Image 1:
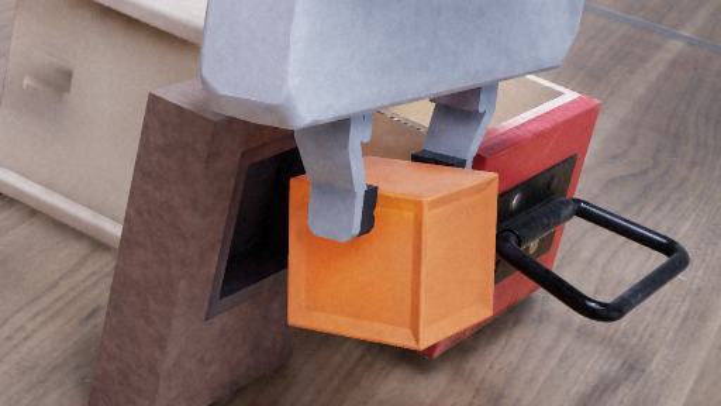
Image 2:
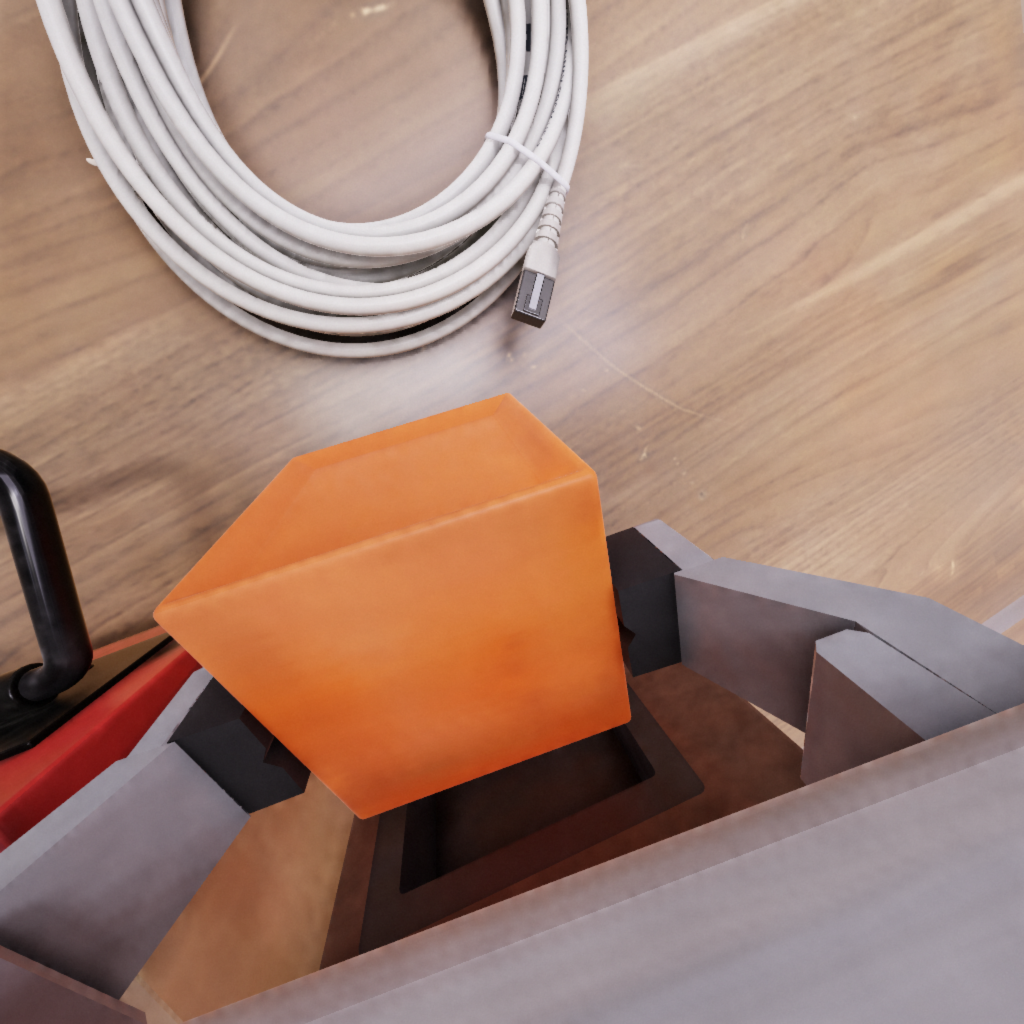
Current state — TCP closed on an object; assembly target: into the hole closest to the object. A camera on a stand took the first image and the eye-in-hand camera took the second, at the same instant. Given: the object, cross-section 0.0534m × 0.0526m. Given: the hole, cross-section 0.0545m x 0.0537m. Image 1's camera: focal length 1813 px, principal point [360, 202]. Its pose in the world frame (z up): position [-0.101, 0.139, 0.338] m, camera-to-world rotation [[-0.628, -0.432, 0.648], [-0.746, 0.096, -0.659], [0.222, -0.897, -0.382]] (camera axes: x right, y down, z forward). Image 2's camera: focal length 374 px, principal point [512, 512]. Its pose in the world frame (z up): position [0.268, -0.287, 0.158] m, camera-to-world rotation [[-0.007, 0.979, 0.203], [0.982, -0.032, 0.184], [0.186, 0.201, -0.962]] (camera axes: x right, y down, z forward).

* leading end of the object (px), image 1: [327, 238]
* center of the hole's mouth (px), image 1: [275, 215]
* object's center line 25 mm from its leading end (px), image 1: [388, 247]
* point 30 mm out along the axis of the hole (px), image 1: [343, 247]
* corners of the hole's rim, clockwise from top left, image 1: [248, 164], [329, 133], [299, 262], [218, 301]
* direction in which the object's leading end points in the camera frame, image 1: [-0.86, -0.13, 0.50]
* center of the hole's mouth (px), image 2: [509, 728]
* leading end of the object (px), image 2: [481, 659]
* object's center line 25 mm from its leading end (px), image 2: [448, 584]
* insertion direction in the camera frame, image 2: [0.31, 0.92, 0.25]
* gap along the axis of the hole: 23 mm
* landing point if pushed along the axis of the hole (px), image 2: [510, 731]
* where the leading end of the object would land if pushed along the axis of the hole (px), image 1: [275, 213]

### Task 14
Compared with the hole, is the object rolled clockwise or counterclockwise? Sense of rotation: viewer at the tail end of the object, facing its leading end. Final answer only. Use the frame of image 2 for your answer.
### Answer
clockwise

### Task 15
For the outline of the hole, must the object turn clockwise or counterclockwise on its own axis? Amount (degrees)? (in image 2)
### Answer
counterclockwise, 3°

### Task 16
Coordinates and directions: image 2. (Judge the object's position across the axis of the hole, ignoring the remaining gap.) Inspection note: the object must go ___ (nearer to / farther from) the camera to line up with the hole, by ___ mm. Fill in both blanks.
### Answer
Farther from, 1 mm

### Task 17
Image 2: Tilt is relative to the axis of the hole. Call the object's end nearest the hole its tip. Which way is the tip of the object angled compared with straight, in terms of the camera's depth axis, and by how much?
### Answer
Away from the camera, 15°
